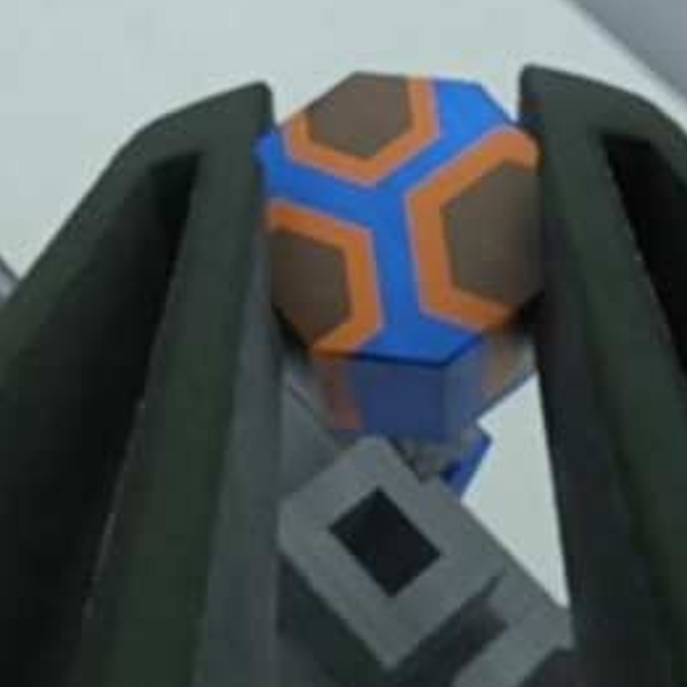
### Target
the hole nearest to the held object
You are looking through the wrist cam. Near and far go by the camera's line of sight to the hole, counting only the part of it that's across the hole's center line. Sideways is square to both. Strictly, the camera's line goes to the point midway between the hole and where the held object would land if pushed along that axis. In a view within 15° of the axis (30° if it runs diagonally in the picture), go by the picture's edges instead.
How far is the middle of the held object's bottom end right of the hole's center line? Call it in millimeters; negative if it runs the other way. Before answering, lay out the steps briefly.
Leading end at (420,424), hole at (384,541)
Gap along the axis ≈ 22.1 mm
Pushed straight in, it lands at (366,542)
Its miss has a component of 16.2 px left
Scale that way ≈ 11.16 px/mm
Offset = 16.2 / 11.16 = 1.5 mm
Final answer: -1.5
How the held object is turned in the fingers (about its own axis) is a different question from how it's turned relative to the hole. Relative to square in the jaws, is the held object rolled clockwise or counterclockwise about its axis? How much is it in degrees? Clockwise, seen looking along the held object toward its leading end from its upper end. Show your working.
Across its leading end, its midline runs from (390,447) to (451,400)
Square in the fingers, that would run from (382,426) to (459,421)
So it's rolled about 35° counterclockwise
Final answer: 35 degrees counterclockwise
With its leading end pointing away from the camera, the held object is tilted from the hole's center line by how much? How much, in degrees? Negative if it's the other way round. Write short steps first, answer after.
Leading end at (420,424)
30 mm back along its center line: (406,291)
If it were straight, that would be at (527,190)
The difference has a component of 123.9 px towards the camera
At about 12.93 px/mm, that's 123.9 / 12.93 = 9.6 mm
Its upper end leans asin(9.6 / 30) = 19° that way, so its leading end points away from the camera
Final answer: 19
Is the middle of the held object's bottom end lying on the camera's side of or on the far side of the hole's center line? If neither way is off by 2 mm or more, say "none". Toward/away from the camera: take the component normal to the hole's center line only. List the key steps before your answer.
Leading end at (420,424), hole at (384,541)
Gap along the axis ≈ 22.1 mm
Pushed straight in, it lands at (366,542)
Its miss has a component of 8.7 px towards the camera
Scale that way ≈ 10.17 px/mm
Offset = 8.7 / 10.17 = 0.9 mm
Final answer: none
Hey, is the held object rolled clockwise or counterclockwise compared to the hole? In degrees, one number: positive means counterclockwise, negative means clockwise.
-5
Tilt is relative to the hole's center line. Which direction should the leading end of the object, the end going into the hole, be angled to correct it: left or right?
left
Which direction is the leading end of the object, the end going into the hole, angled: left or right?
right
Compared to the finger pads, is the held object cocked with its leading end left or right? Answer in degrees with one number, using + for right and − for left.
2
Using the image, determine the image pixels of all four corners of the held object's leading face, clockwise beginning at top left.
(359,408), (419,362), (483,439), (422,487)
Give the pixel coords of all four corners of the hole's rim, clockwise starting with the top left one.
(325,527), (379,485), (444,555), (391,600)
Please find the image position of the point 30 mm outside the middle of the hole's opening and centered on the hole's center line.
(466,372)
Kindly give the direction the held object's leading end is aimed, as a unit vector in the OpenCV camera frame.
[0.03, 0.39, 0.92]
